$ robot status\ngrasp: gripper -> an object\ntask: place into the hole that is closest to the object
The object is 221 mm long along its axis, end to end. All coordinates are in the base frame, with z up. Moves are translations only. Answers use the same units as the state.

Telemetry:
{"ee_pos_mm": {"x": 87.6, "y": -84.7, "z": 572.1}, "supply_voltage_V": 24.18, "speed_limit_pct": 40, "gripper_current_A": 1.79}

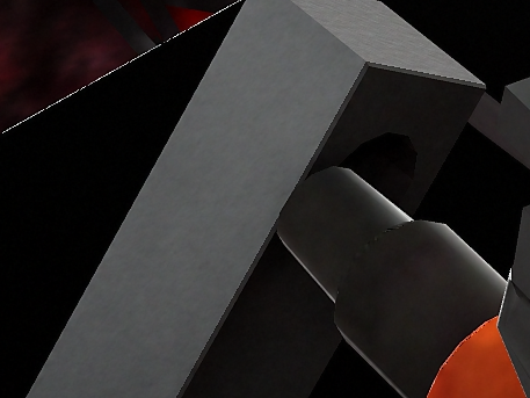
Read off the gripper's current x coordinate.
87.6 mm
